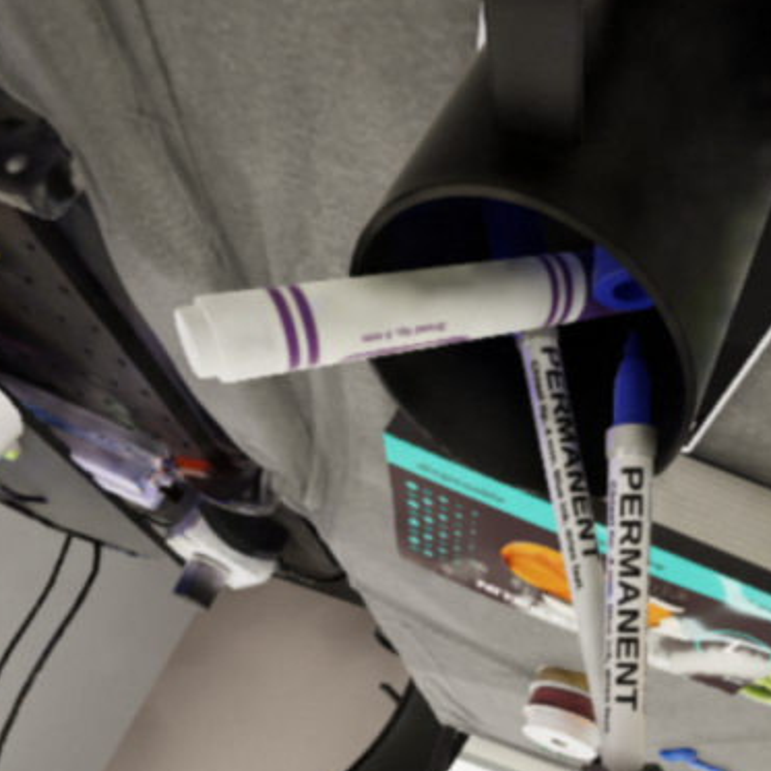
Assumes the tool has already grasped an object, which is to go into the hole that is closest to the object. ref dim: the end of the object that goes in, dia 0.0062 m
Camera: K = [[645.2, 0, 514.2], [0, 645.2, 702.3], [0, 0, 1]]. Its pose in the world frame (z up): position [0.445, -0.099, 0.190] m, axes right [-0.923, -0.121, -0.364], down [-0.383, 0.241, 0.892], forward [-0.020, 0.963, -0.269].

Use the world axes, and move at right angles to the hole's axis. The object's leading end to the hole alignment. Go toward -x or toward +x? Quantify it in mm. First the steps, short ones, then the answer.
Move to the right ≈ -0.3 mm, along [-0.92, -0.27, -0.29]
Move away from the viewer ≈ -3.2 mm, along [-0.13, 0.90, -0.42]
x: -0.3 × -0.92 + -3.2 × -0.13 = 0.7 mm
Final answer: +x, 0.7 mm
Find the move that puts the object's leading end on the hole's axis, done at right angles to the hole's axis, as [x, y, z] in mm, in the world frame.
[0.7, -2.8, 1.4]
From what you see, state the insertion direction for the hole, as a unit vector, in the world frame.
[0.37, -0.35, -0.86]
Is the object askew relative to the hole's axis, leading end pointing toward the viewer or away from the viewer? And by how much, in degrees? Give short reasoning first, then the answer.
If it were straight, the object would be seen about 67° from end-on
It's seen about 66° from end-on
Its rear end leans 67 - 66 = 1° toward the viewer, so its leading end points away from the viewer
Final answer: Away, 1°
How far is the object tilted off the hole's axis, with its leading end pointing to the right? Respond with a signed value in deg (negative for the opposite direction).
0
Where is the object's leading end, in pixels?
(633, 332)
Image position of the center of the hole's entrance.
(633, 291)
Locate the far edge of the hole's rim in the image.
(633, 301)
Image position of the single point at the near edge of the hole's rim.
(634, 280)
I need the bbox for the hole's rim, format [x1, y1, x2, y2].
[613, 280, 654, 301]
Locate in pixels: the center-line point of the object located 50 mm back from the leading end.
(628, 545)
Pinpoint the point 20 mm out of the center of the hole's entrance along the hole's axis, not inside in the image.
(630, 381)
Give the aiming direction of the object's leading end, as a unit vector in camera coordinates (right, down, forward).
[0.01, -1.00, -0.10]
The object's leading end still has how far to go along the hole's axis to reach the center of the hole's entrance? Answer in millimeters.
7.8 mm
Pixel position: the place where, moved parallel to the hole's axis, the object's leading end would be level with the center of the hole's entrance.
(634, 298)
